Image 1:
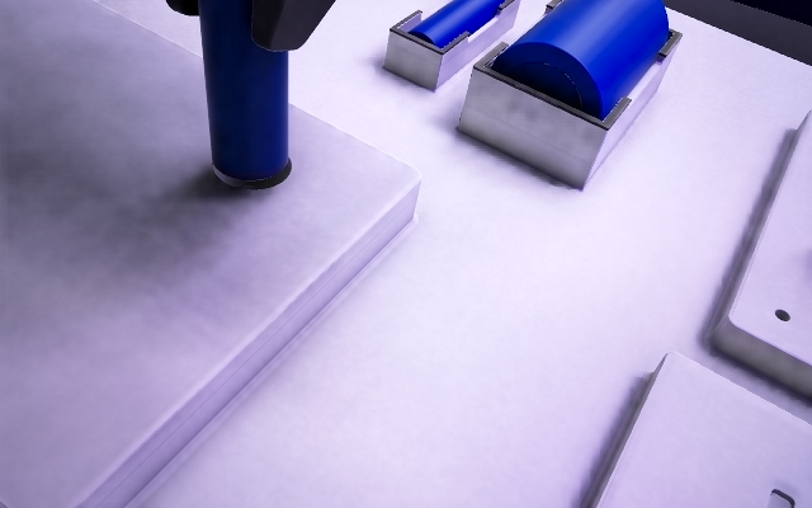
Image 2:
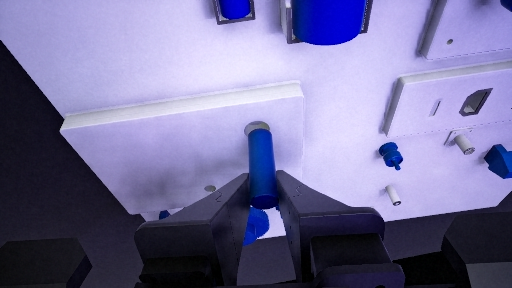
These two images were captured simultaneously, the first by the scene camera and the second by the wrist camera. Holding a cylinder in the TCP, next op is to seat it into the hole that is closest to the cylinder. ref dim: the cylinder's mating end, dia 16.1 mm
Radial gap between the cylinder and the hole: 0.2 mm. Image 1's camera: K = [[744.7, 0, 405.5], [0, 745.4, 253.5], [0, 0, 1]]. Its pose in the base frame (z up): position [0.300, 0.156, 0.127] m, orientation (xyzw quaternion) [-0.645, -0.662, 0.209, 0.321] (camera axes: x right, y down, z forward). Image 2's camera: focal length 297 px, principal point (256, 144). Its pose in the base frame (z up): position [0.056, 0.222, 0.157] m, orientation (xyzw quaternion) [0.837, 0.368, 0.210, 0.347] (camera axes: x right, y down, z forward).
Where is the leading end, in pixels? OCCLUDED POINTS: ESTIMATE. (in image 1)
(250, 158)
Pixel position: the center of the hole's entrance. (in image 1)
(252, 163)
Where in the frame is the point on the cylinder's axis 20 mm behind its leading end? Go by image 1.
(246, 76)
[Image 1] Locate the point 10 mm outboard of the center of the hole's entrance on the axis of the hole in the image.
(252, 126)
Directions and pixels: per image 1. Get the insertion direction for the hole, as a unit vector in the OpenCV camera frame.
[-0.16, 0.69, 0.71]
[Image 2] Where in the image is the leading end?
(259, 136)
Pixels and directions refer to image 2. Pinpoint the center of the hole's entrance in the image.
(256, 130)
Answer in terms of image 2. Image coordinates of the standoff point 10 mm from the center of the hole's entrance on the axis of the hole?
(258, 141)
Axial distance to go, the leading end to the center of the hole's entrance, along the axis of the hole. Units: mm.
3.6 mm
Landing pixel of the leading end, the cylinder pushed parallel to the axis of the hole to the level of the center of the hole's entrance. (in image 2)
(259, 132)
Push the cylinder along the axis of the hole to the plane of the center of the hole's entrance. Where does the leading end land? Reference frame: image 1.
(250, 171)
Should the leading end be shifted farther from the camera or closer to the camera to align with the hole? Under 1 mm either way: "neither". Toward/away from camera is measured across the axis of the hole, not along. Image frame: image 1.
farther
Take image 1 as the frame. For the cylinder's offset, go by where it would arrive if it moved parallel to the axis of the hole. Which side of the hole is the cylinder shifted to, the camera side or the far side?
The camera side, 2.6 mm.
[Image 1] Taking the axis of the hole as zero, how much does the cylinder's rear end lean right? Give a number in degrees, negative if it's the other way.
-3
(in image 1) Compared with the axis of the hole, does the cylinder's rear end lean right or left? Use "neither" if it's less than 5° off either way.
neither
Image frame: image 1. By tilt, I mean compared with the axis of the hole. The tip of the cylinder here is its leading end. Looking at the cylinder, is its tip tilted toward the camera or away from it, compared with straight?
toward
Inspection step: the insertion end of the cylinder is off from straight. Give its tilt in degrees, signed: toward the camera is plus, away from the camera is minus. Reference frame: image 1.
2°
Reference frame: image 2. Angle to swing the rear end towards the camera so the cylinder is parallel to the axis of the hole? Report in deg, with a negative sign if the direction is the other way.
0
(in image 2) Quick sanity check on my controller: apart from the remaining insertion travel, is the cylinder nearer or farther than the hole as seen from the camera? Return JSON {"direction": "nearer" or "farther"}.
{"direction": "farther"}
